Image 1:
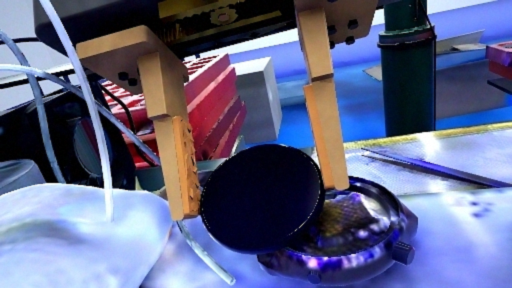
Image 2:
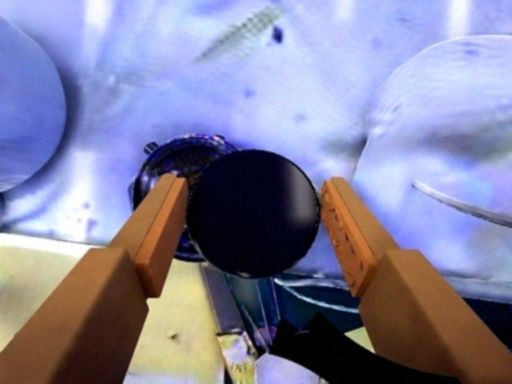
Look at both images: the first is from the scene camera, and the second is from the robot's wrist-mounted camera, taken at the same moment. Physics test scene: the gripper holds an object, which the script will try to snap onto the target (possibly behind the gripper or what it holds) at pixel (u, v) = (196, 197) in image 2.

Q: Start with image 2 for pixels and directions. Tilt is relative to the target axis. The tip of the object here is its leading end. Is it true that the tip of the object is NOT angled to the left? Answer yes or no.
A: no

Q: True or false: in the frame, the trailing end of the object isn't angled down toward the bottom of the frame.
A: True

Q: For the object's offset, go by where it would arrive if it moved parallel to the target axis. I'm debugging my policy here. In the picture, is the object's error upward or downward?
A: Downward

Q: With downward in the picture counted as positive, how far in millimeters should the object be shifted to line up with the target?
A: -3.8 mm

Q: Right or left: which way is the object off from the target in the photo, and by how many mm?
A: Right, 21.6 mm
